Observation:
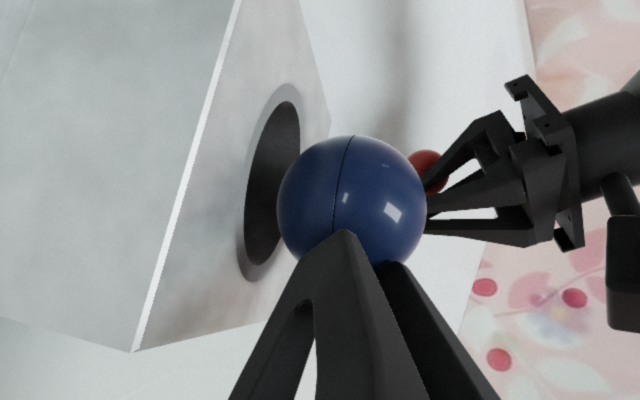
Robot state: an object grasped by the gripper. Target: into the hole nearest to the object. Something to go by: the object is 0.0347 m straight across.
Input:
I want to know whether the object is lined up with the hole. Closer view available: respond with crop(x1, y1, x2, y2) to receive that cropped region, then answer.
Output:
crop(190, 40, 550, 400)
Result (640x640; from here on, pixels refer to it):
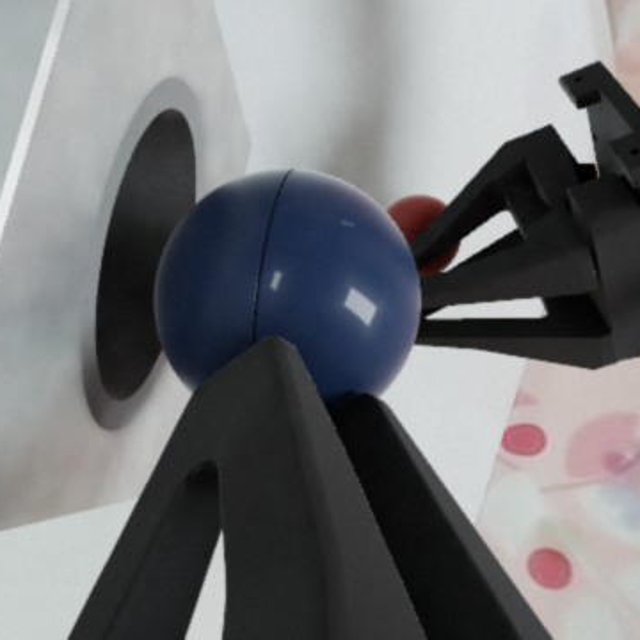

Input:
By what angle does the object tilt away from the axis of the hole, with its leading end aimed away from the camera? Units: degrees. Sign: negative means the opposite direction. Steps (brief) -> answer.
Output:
If it were straight, the object would be seen about 75° from end-on
It's seen about 70° from end-on
Its rear end leans 75 - 70 = 5° towards the camera, so its leading end points away from the camera
So: 5

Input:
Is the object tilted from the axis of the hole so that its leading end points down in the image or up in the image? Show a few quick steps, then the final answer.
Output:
Leading end at (162, 287)
30 mm back along its center line: (382, 311)
If it were straight, that would be at (379, 331)
The difference has a component of 19.6 px up in the image
At about 7.7 px/mm, that's 19.6 / 7.7 = 2.5 mm
Its rear end leans asin(2.5 / 30) = 5° that way, so its leading end points down in the image
So: down
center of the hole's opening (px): (153, 256)
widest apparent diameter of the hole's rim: 297 px
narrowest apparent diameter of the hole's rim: 85 px
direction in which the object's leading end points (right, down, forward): [-0.96, -0.10, 0.26]
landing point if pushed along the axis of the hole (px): (147, 284)
